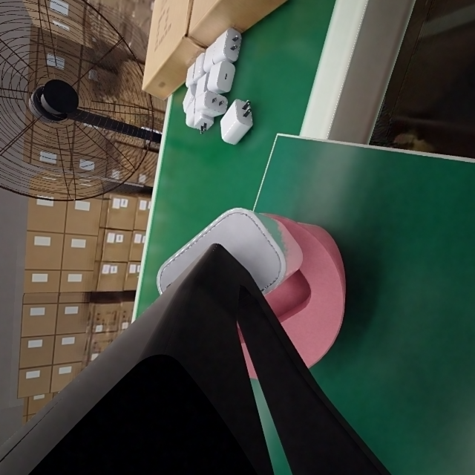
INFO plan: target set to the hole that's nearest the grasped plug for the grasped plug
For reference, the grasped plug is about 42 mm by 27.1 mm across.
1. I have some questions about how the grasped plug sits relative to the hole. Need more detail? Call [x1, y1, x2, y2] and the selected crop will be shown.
[130, 170, 370, 410]
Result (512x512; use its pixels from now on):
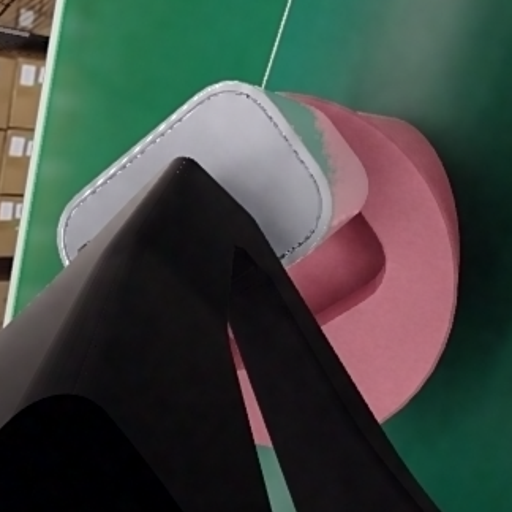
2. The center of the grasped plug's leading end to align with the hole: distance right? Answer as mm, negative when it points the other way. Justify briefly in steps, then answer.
Leading end at [265, 198], hole at [268, 268]
Gap along the axis ≈ 3.5 mm
Pushed straight in, it lands at [269, 197]
Its miss has a component of 1.0 px right
Scale that way ≈ 4.43 px/mm
Offset = 1.0 / 4.43 = 0.2 mm
So: -0.2
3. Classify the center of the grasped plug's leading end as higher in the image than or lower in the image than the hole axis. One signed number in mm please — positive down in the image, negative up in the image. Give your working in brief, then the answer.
Leading end at [265, 198], hole at [268, 268]
Gap along the axis ≈ 3.5 mm
Pushed straight in, it lands at [269, 197]
Its miss has a component of 70.7 px up in the image
Scale that way ≈ 4.55 px/mm
Offset = 70.7 / 4.55 = 15.5 mm
So: -15.5
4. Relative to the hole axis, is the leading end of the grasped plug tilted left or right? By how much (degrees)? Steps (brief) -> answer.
Leading end at [265, 198]
10 mm back along its center line: [251, 202]
If it were straight, that would be at [255, 201]
The difference has a component of 3.6 px left
At about 4.91 px/mm, that's 3.6 / 4.91 = 0.7 mm
Its back end leans asin(0.7 / 10) = 4° that way, so its leading end points right
So: right, 4°
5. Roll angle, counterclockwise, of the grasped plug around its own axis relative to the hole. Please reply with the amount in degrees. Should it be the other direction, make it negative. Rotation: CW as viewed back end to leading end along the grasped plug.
2
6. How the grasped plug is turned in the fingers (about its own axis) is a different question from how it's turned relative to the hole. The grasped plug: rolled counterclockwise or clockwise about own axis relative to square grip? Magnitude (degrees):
counterclockwise, 3°
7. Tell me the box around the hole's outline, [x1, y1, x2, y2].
[148, 146, 405, 385]
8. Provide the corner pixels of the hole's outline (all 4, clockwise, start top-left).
[148, 260], [315, 146], [405, 276], [223, 385]
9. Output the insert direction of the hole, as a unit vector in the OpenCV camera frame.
[0.28, 0.03, 0.96]
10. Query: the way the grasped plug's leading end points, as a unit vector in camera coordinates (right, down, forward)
[0.35, 0.01, 0.94]
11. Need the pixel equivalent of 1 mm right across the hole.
4.4
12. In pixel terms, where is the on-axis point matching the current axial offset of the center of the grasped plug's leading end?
[265, 271]
